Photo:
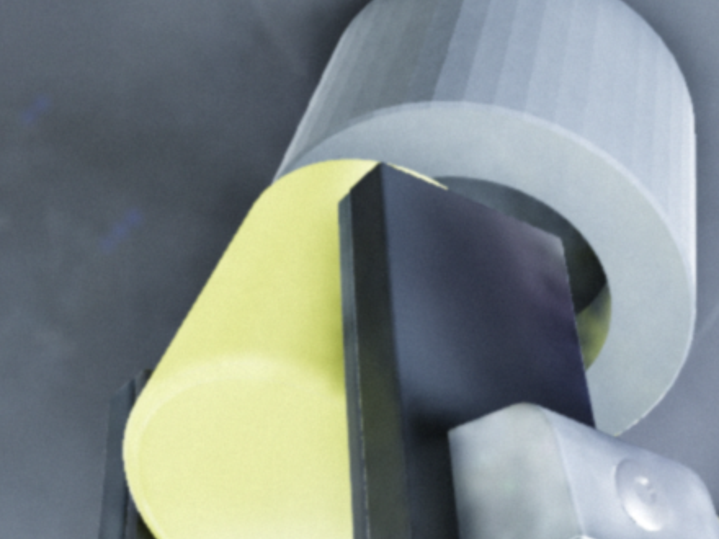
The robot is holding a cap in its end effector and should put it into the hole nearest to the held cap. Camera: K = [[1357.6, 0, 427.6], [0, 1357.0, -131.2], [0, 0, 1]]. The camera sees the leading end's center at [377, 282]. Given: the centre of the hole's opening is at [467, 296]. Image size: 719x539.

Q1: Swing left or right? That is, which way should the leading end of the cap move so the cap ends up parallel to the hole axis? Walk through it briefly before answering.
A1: Leading end at [377, 282]
20 mm back along its center line: [315, 425]
If it were straight, that would be at [331, 428]
The difference has a component of 16.3 px left
At about 11.03 px/mm, that's 16.3 / 11.03 = 1.5 mm
Its tail end leans asin(1.5 / 20) = 4° that way, so its leading end points right
=> Left
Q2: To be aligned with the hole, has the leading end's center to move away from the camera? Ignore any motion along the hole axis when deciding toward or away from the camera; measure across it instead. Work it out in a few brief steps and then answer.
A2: Leading end at [377, 282], hole at [467, 296]
Gap along the axis ≈ 7.5 mm
Pushed straight in, it lands at [391, 236]
Its miss has a component of 36.6 px toward the camera
Scale that way ≈ 7.24 px/mm
Offset = 36.6 / 7.24 = 5.1 mm
=> Yes
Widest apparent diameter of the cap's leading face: 293 px
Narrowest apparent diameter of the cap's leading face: 223 px
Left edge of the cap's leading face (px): [241, 235]
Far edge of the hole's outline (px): [437, 400]
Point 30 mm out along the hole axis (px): [417, 520]
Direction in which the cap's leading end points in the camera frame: [0.25, -0.37, 0.89]
